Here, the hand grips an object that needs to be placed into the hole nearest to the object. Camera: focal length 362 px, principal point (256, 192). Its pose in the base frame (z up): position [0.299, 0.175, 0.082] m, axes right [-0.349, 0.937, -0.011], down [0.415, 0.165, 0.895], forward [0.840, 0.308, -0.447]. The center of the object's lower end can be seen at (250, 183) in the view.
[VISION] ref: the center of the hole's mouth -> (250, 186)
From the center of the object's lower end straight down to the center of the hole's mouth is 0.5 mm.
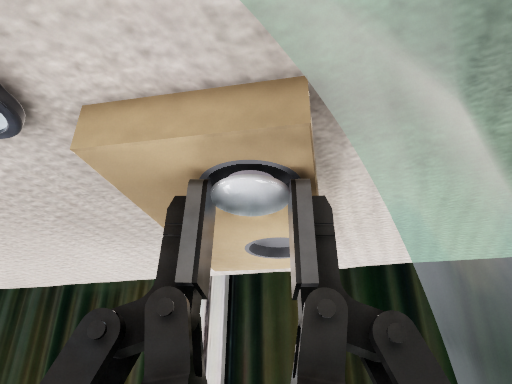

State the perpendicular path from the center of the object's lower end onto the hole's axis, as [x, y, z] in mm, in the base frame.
[3.2, 1.1, 0.0]

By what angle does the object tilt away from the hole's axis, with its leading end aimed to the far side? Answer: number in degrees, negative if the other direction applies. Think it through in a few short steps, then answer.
If it were straight, the object would be seen about 62° from end-on
It's seen about 60° from end-on
Its rear end leans 62 - 60 = 2° to the near side, so its leading end points to the far side
Answer: 2

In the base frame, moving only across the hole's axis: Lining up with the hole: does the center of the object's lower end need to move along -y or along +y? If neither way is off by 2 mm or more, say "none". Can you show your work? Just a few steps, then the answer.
Move right ≈ 0.0 mm, along [-0.33, 0.94, 0.00]
Move to the far side ≈ 3.4 mm, along [0.94, 0.33, 0.00]
y: 0.0 × 0.94 + 3.4 × 0.33 = 1.1 mm
Answer: none

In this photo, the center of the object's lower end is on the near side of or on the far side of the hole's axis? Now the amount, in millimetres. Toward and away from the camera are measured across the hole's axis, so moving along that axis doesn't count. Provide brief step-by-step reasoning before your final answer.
Leading end at (250, 183), hole at (250, 186)
Gap along the axis ≈ 0.5 mm
Pushed straight in, it lands at (250, 182)
Its miss has a component of 4.2 px to the near side
Scale that way ≈ 1.23 px/mm
Offset = 4.2 / 1.23 = 3.4 mm
Answer: 3.4 mm to the near side

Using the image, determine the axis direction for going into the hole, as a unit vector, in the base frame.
[0.00, 0.00, -1.00]

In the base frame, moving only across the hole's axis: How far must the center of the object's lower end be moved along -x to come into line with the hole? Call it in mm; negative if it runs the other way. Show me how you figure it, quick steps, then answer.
Move right ≈ 0.0 mm, along [-0.33, 0.94, 0.00]
Move to the far side ≈ 3.4 mm, along [0.94, 0.33, 0.00]
x: 0.0 × -0.33 + 3.4 × 0.94 = 3.2 mm
Answer: -3.2
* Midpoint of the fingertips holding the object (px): (250, 206)
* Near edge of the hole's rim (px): (251, 163)
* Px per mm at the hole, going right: 2.6
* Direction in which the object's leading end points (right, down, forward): [0.01, -0.88, 0.48]
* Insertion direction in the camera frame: [0.01, -0.89, 0.45]
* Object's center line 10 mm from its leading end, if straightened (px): (250, 208)
